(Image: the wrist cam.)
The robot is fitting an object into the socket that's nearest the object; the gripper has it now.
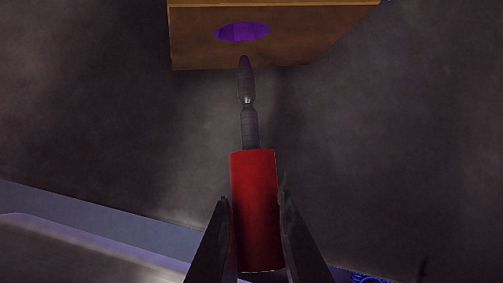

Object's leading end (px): [243, 56]
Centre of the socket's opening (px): [241, 32]
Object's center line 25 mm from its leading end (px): [250, 130]
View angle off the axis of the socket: 71°
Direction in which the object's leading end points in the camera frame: [-0.08, -0.98, 0.20]
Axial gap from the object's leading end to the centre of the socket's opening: 0.0053 m
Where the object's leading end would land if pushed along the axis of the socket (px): [242, 40]
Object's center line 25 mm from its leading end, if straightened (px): [250, 132]
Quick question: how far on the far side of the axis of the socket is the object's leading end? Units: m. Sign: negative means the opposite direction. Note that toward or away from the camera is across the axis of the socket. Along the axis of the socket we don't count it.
0.0079
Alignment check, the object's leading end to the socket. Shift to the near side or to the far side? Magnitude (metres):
Near side, 0.0079 m
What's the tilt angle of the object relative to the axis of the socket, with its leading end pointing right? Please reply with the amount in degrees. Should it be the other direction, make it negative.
0
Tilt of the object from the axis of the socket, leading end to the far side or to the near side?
Far side
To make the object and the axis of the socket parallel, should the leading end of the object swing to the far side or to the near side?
Near side
